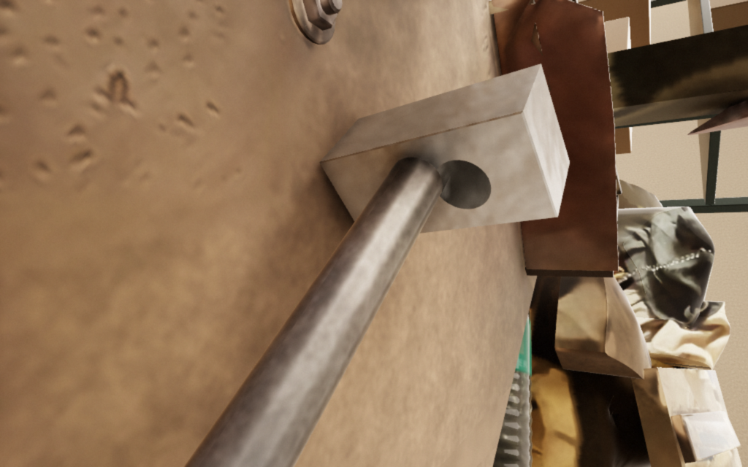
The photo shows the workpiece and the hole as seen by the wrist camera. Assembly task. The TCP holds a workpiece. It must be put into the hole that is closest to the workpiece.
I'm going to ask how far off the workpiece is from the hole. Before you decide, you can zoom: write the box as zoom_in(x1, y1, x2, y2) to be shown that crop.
zoom_in(330, 120, 570, 360)
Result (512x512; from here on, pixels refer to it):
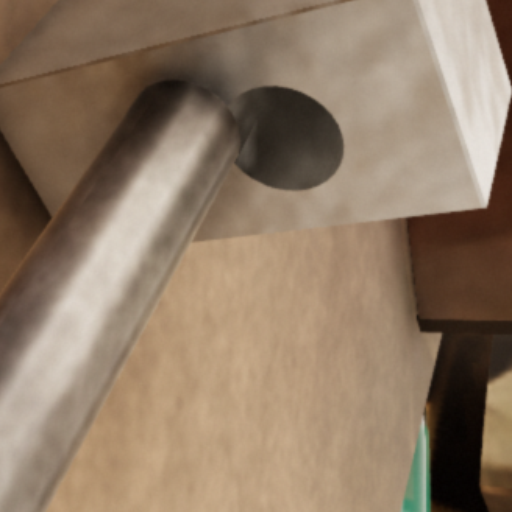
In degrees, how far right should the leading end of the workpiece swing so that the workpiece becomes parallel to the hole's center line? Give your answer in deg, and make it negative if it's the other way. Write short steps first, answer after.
Leading end at (186, 128)
50 mm back along its center line: (63, 325)
If it were straight, that would be at (69, 331)
The difference has a component of 7.9 px left
At about 7.13 px/mm, that's 7.9 / 7.13 = 1.1 mm
Its rear end leans asin(1.1 / 50) = 1° that way, so its leading end points right
So: -1
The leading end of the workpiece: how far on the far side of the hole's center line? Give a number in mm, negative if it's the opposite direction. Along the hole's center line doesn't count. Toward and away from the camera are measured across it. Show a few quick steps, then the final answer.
Leading end at (186, 128), hole at (281, 140)
Gap along the axis ≈ 0.8 mm
Pushed straight in, it lands at (187, 125)
Its miss has a component of 28.8 px farther from the camera
Scale that way ≈ 4.57 px/mm
Offset = 28.8 / 4.57 = 6.3 mm
So: 6.3
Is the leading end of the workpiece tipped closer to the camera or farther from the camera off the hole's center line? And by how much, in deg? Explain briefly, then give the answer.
If it were straight, the workpiece would be seen about 41° from end-on
It's seen about 40° from end-on
Its rear end leans 41 - 40 = 1° closer to the camera, so its leading end points farther from the camera
So: 1° farther
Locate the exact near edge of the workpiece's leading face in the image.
(206, 85)
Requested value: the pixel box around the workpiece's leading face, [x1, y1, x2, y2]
[133, 77, 241, 176]
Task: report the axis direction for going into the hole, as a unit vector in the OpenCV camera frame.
[0.39, -0.65, 0.66]
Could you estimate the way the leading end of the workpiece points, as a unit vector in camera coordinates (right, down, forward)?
[0.40, -0.63, 0.67]
